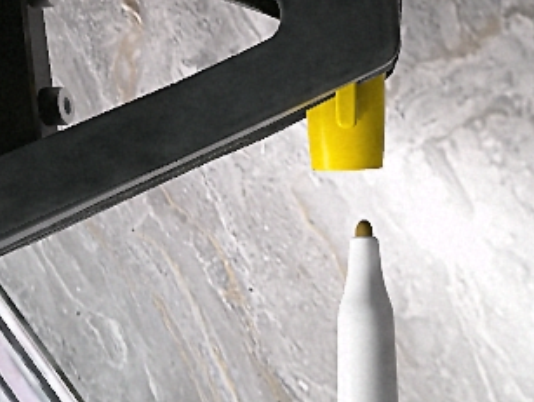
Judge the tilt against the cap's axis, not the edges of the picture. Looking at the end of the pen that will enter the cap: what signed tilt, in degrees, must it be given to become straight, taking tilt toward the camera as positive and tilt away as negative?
15.9°
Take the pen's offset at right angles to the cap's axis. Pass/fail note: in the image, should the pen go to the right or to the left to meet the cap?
To the left
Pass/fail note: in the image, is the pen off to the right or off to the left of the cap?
Off to the right
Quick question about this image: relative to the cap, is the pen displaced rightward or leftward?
It's displaced rightward.
